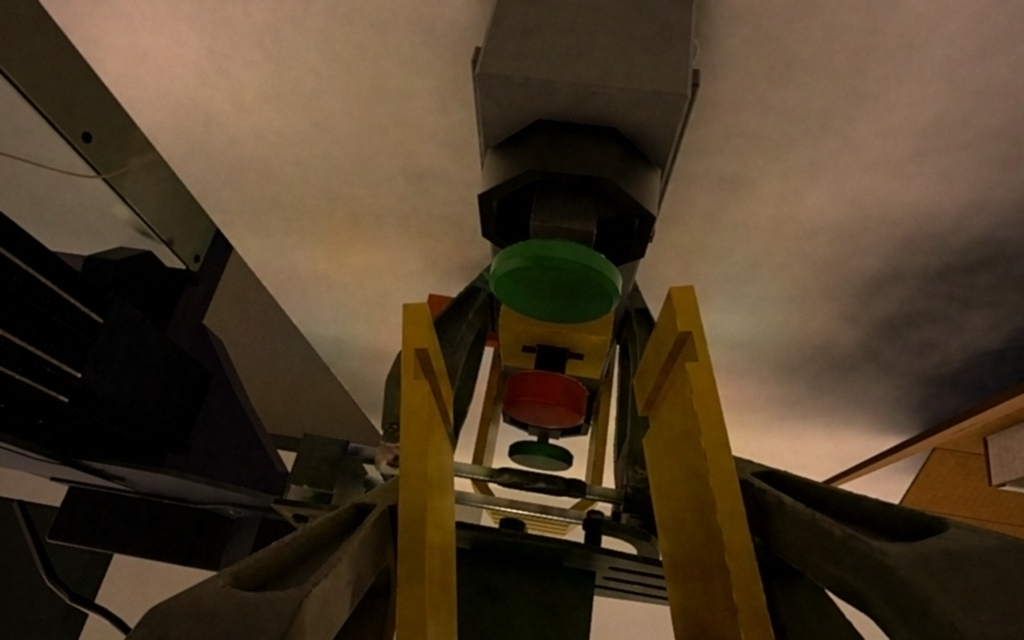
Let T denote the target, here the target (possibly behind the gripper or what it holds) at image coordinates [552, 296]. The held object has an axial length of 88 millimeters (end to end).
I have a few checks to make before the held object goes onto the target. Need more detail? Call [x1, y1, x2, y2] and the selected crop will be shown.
[200, 120, 720, 640]
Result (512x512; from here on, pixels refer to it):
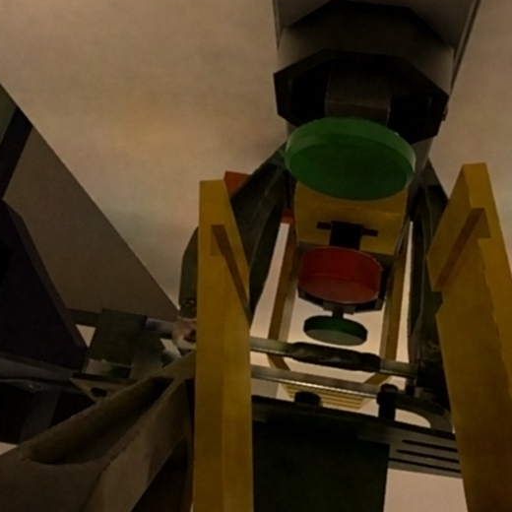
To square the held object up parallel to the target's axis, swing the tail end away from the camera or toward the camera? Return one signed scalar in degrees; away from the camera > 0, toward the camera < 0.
2
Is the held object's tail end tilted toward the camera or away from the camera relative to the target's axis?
toward
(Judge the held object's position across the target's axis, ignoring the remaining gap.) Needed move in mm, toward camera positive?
2 mm
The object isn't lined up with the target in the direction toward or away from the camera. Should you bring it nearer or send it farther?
Nearer
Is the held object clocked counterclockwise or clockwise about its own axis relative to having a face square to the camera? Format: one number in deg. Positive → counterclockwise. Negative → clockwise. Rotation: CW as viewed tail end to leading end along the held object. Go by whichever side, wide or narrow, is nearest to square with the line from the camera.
-4
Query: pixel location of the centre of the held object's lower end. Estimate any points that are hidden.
x=339, y=223
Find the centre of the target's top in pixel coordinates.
x=347, y=174
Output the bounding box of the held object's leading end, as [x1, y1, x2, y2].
[199, 161, 486, 268]
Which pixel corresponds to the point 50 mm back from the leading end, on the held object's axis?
x=361, y=446
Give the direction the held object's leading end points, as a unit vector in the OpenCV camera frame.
[-0.06, -0.88, 0.46]
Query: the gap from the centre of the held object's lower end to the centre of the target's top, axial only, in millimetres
13 mm
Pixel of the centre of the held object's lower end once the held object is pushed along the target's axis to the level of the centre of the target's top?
x=347, y=177
